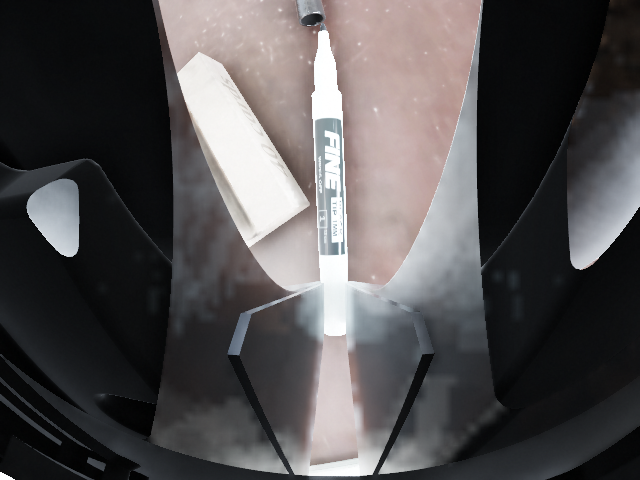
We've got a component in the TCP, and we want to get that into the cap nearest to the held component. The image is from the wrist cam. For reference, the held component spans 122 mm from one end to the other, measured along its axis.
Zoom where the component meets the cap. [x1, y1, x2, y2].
[270, 0, 370, 100]
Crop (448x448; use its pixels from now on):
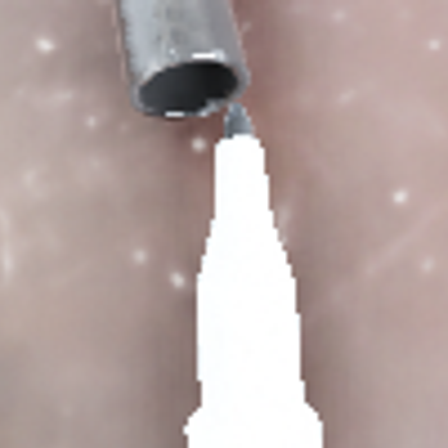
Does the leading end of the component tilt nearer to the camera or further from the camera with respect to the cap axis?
further
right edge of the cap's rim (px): (238, 80)
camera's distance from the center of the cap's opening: 14.2 cm
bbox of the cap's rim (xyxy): [139, 63, 238, 115]
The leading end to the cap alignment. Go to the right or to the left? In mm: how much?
left, 4 mm
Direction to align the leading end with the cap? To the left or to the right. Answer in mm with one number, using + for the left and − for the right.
4
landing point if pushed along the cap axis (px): (231, 83)
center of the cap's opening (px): (189, 89)
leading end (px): (236, 102)
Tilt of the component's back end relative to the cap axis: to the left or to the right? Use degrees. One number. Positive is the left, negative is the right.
7
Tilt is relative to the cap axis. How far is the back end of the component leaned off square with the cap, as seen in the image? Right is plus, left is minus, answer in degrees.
-7°
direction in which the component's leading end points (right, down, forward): [-0.04, -1.00, -0.05]
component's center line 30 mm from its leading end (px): (251, 386)
